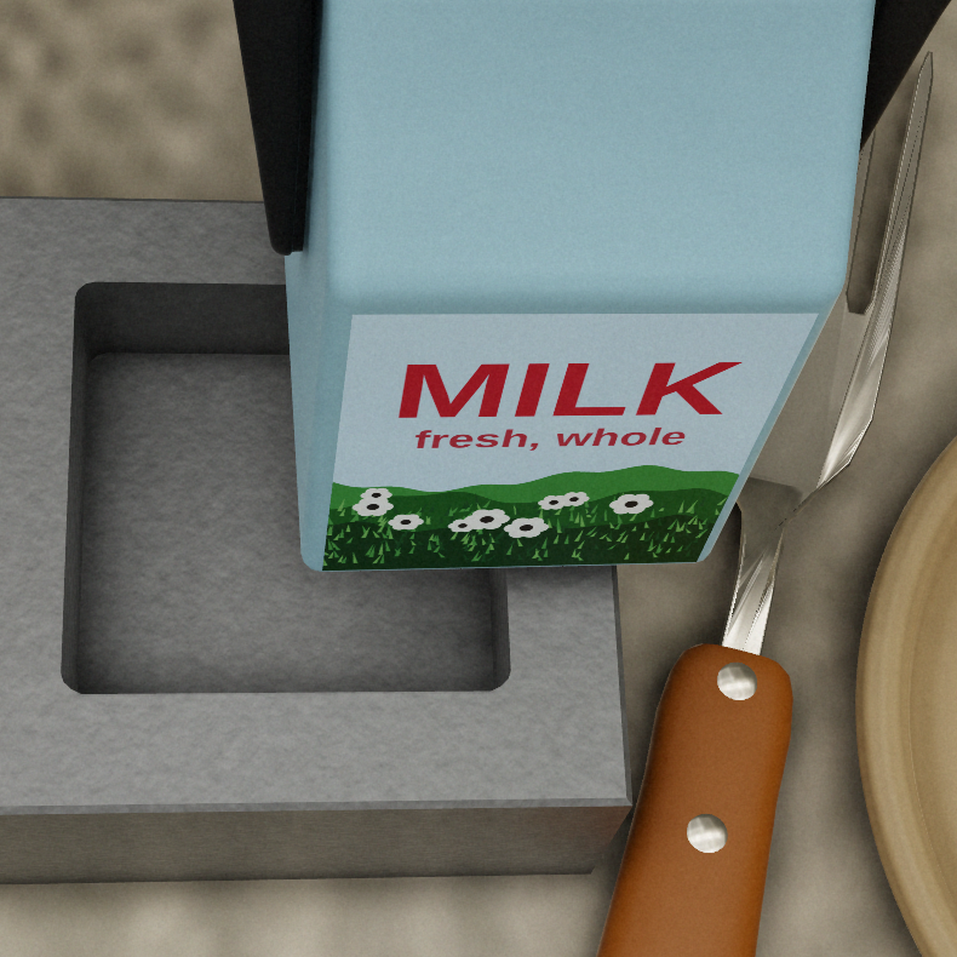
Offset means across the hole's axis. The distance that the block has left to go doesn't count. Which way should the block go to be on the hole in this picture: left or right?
left

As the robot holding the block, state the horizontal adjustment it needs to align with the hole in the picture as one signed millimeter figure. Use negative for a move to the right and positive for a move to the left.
+22.1 mm

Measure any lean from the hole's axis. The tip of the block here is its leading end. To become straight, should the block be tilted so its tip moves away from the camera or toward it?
It should be tilted so its tip moves away from the camera.

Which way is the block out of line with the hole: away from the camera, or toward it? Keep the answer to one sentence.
It is out of line away from the camera.

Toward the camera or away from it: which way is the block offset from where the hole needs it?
Away

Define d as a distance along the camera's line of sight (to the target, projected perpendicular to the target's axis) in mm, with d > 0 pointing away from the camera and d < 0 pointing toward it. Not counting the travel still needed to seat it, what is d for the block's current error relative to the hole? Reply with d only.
13.4

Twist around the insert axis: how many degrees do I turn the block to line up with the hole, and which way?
2°, clockwise

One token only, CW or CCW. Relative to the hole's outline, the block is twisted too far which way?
CCW

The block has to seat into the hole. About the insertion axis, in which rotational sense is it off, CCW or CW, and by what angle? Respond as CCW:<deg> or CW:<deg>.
CCW:2
